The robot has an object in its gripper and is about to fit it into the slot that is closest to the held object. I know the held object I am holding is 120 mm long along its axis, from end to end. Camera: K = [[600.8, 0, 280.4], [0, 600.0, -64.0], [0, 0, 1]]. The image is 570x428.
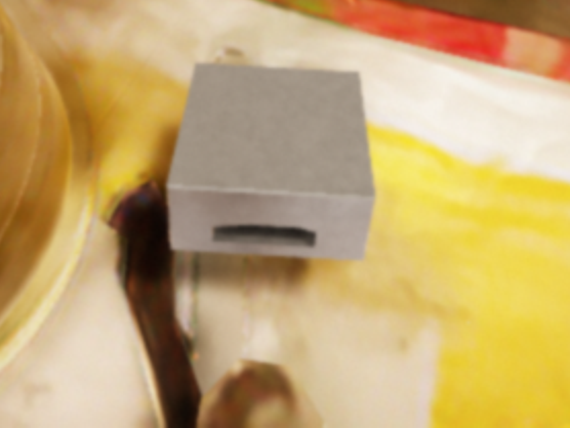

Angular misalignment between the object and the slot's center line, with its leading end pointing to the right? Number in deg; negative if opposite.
-1
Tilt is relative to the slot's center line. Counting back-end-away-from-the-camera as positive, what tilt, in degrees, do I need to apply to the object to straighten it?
22 degrees
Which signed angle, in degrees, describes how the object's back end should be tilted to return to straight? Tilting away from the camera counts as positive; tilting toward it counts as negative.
+22°
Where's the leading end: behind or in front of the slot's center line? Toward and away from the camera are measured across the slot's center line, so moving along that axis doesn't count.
in front
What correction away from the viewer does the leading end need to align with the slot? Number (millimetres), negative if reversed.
+0.9
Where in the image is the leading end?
(261, 365)
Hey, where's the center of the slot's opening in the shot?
(263, 235)
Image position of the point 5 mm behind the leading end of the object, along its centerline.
(260, 393)
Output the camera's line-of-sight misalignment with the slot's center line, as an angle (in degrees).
54
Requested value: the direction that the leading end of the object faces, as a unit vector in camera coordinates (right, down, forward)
[0.00, -0.10, 1.00]
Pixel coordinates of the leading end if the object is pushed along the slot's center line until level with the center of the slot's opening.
(268, 232)
